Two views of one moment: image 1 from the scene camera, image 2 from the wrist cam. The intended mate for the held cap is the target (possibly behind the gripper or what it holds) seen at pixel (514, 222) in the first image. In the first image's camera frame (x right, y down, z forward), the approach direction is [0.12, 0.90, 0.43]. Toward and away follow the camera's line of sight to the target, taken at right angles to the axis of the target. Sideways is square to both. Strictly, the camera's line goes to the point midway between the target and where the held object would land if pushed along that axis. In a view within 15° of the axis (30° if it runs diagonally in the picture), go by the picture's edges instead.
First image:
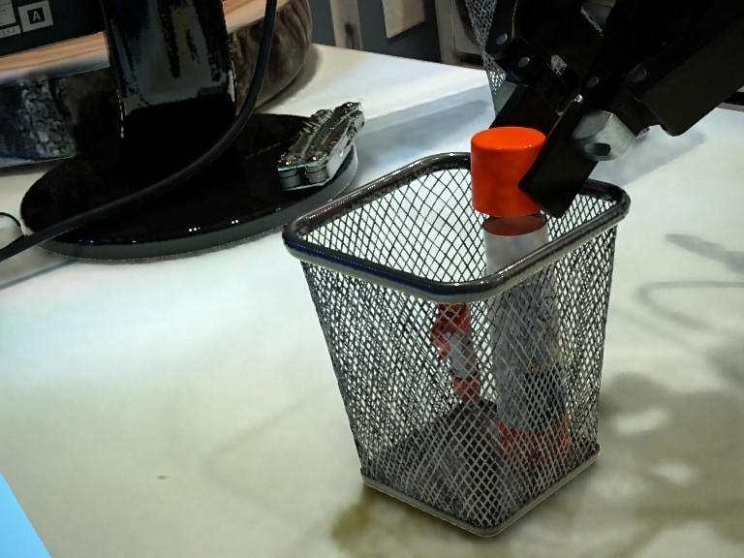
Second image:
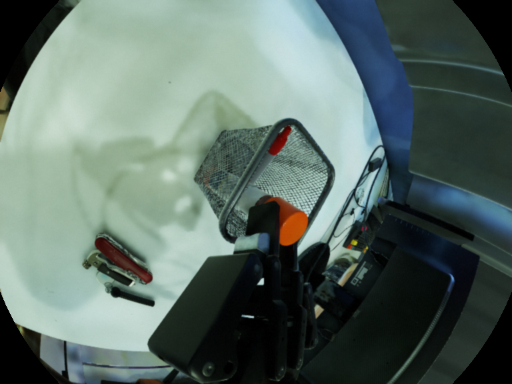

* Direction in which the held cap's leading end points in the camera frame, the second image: [-0.53, -0.37, 0.77]
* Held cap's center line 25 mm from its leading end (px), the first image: [508, 137]
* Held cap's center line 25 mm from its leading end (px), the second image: [294, 229]
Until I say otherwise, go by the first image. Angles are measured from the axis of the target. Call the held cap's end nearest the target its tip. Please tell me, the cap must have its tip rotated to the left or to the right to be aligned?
To the right.
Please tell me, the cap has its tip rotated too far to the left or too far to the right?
Too far to the left.
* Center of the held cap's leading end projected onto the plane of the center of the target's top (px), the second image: [266, 209]
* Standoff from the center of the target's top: 7 mm
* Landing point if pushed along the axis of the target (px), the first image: [510, 221]
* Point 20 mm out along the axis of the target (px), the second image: [282, 219]
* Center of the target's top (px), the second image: [265, 209]
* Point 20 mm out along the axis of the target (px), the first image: [510, 171]
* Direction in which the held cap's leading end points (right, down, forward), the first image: [0.05, 0.92, 0.40]
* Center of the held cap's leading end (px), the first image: [509, 203]
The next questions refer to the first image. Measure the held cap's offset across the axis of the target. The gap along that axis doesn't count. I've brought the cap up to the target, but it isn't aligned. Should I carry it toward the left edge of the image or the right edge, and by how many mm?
The right edge, 1 mm
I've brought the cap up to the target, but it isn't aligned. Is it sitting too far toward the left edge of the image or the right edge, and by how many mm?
The left edge, 1 mm
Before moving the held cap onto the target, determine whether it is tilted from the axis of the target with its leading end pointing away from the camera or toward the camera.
Toward
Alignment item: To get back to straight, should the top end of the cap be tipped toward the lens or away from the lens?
The top end should be tipped 2.2° toward the lens.
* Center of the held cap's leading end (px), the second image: [272, 212]
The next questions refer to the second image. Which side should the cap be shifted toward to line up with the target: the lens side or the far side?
the lens side
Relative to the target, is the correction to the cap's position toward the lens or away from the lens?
Toward the lens
